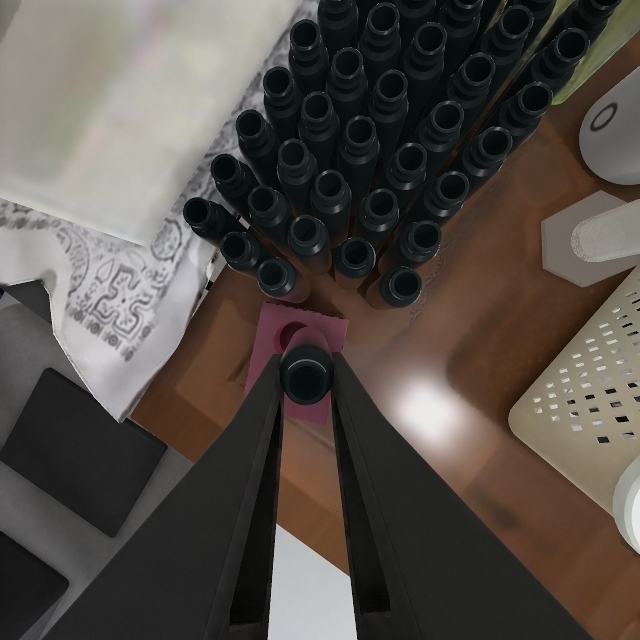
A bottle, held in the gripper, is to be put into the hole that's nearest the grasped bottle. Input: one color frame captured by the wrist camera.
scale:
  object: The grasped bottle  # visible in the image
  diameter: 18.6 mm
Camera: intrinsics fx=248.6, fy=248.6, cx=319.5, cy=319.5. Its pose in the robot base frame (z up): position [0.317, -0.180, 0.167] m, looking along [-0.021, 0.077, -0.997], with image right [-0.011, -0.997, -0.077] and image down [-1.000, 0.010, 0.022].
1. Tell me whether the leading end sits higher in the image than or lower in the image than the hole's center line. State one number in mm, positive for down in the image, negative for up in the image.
0.7
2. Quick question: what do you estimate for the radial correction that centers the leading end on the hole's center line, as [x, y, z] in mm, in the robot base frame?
[0.8, 8.2, 0.0]
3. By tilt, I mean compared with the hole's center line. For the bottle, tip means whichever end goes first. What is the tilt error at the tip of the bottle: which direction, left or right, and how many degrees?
Left, 6°
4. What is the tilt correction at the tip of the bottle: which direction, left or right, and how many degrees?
Right, 6°
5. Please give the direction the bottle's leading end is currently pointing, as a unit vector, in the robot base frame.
[0.05, 0.11, -0.99]
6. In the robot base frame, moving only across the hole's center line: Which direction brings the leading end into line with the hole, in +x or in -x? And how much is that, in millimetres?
+x, 0.8 mm
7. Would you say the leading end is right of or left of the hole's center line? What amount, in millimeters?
Right, 8.3 mm
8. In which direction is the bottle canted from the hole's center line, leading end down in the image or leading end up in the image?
Up
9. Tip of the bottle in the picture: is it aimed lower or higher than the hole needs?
higher
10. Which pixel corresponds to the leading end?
(308, 344)
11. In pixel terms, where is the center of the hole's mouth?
(294, 342)
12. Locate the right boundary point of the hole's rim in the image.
(315, 342)
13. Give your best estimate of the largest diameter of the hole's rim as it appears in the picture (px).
42 px
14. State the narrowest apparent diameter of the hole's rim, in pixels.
41 px
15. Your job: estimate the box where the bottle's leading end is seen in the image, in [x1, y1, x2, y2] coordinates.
[290, 326, 326, 361]
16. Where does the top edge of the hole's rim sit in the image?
(294, 321)
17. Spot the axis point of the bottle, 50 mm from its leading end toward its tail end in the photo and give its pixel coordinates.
(307, 370)
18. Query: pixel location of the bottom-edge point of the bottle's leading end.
(308, 361)
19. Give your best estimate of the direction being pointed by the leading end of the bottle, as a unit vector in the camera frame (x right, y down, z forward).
[-0.04, -0.07, 1.00]
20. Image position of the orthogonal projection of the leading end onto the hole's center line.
(293, 342)
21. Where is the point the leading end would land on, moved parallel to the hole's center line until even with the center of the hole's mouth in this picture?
(309, 343)
